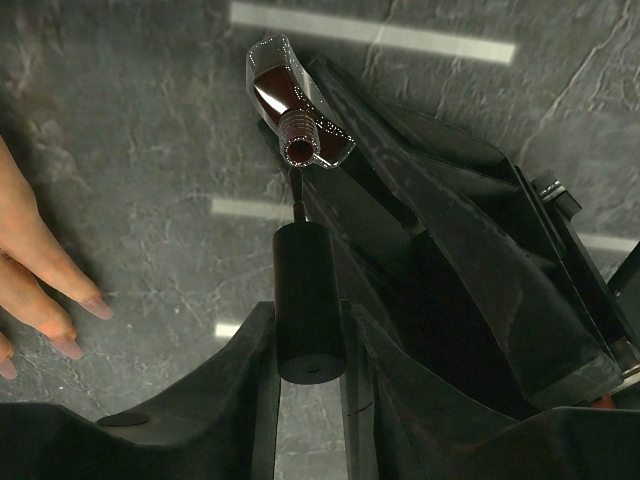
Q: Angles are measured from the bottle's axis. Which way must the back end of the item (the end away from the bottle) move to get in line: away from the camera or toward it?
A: Toward it

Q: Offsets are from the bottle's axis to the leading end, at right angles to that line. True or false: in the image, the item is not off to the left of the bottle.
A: False

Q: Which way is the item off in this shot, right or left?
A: It's off to the left.

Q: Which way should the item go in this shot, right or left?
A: It should go right.
